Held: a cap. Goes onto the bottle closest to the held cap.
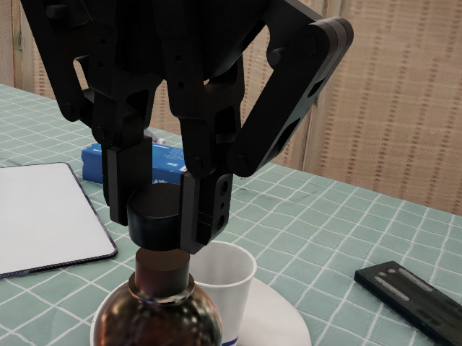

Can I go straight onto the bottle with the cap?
No. Swing the cap's rear end 5° right and 8° farther from the camera, pivoting on its leading end. Then push it straight on.
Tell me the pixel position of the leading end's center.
[163, 229]
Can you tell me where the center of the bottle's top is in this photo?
[163, 255]
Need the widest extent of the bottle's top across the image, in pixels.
54 px
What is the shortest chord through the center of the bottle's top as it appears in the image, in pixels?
29 px
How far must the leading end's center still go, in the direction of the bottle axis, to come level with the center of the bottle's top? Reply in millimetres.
14 mm
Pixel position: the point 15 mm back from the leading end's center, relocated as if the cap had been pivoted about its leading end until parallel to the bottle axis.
[165, 199]
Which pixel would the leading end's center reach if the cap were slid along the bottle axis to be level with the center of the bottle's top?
[162, 255]
